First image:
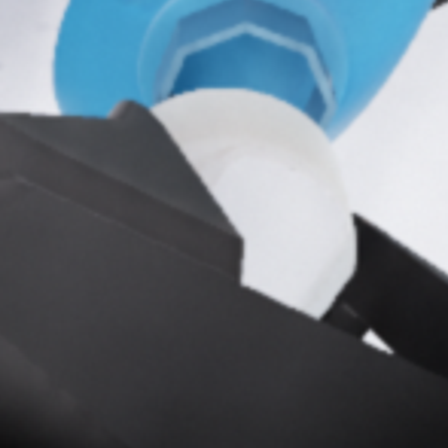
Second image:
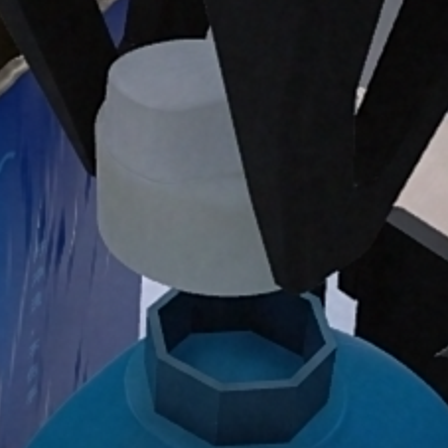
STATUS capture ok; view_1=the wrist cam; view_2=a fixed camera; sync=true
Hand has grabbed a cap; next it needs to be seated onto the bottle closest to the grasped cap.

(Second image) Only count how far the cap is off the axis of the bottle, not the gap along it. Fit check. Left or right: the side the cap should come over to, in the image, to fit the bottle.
Right

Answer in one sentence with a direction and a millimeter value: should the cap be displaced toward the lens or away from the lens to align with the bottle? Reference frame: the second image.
It should be displaced 2 mm away from the lens.

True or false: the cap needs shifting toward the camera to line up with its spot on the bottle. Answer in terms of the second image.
False
